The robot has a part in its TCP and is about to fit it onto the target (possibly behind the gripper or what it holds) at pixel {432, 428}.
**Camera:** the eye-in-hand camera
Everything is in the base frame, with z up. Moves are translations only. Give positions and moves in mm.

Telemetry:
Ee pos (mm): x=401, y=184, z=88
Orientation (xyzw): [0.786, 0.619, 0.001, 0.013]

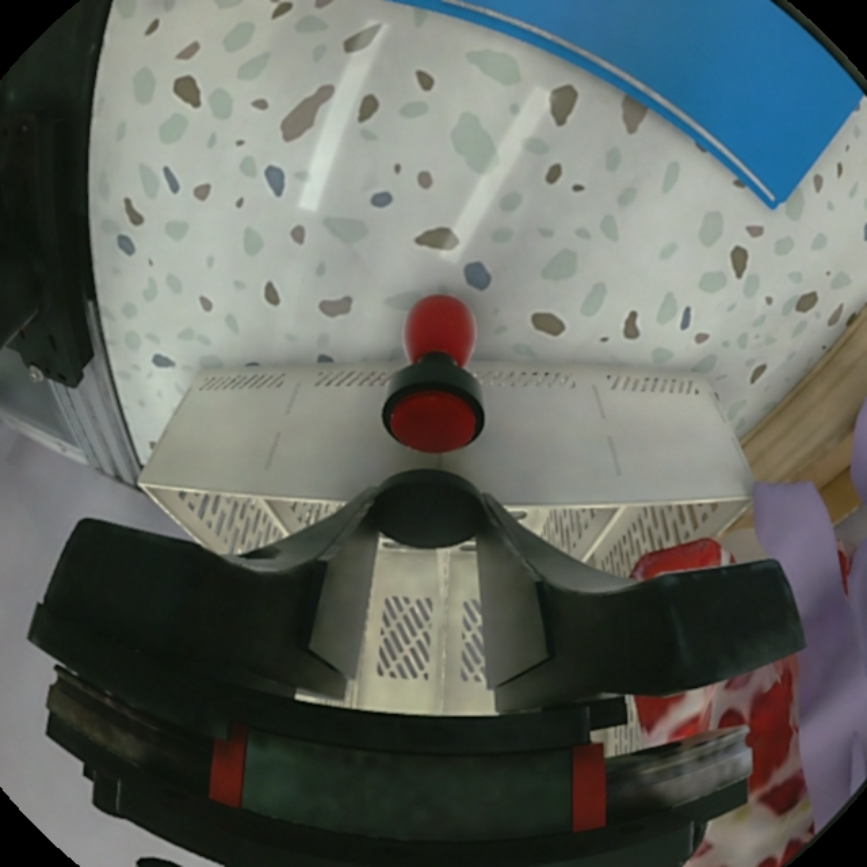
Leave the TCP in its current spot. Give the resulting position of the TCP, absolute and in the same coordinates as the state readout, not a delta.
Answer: x=401, y=184, z=88
